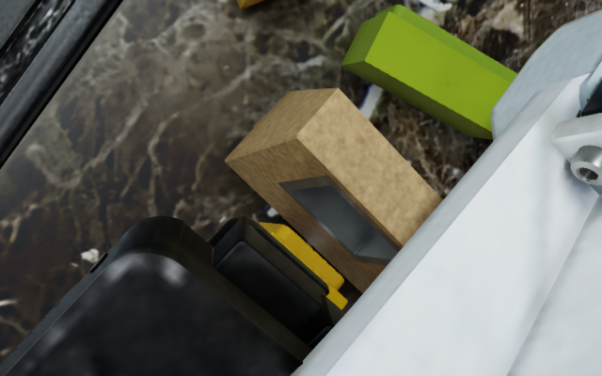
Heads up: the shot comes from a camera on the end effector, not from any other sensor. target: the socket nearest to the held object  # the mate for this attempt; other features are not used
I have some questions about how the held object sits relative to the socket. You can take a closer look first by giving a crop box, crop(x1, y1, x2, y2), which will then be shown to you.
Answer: crop(180, 96, 460, 376)
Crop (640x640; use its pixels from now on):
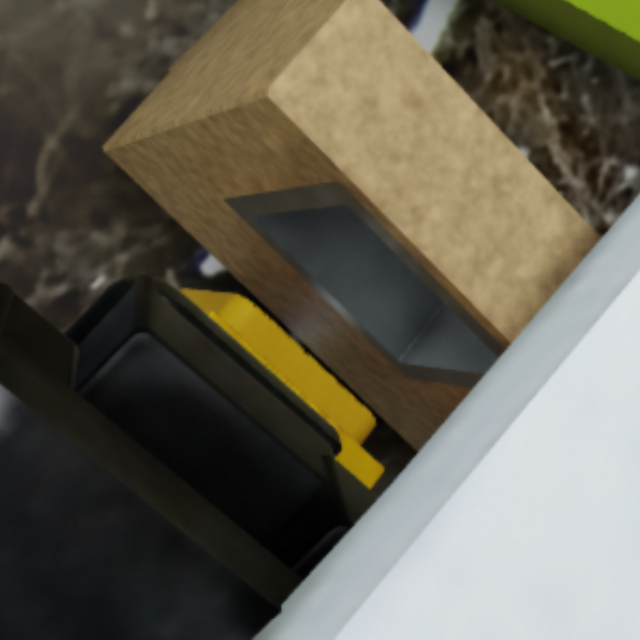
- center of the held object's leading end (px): (275, 352)
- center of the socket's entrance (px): (376, 292)
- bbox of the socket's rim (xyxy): [250, 204, 519, 378]
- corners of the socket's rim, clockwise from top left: (250, 215), (346, 204), (519, 378), (400, 363)
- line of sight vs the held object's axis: 79 deg
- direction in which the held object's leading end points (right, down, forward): [0.61, -0.74, 0.28]
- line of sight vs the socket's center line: 73 deg
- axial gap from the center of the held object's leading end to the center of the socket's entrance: 1.43 cm
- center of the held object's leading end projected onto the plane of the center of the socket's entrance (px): (339, 274)

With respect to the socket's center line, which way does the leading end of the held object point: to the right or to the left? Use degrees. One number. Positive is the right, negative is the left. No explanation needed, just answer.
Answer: -1

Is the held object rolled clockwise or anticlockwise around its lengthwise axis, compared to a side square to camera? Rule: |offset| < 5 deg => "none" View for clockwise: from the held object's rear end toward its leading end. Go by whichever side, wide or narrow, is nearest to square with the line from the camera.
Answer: clockwise

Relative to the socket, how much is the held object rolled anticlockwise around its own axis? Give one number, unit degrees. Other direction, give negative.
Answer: -1

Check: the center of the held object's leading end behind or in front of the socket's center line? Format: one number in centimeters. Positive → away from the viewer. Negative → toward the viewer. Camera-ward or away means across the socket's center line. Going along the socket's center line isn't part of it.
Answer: 0.43

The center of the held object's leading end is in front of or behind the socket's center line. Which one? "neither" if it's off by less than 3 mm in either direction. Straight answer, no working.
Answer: behind
